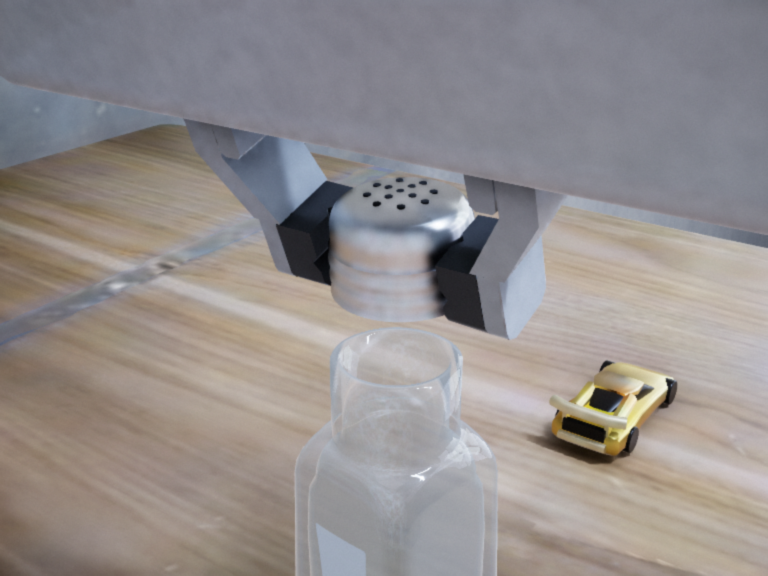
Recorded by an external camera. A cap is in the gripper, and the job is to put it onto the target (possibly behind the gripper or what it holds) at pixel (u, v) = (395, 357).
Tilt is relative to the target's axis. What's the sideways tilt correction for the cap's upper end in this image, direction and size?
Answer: Right, 2°

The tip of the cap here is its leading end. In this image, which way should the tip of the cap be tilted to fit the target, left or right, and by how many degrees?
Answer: Left, 2 degrees

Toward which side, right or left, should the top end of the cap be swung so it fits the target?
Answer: right

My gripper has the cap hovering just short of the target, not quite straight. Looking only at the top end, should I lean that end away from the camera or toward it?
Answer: Away from the camera.

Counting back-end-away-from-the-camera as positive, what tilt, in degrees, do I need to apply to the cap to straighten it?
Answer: 4 degrees

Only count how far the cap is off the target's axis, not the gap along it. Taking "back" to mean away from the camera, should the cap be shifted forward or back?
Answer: forward

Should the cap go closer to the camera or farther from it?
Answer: Closer

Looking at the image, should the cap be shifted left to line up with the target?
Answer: Yes

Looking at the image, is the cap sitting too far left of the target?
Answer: No

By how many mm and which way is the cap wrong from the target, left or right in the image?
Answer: 1.9 mm right
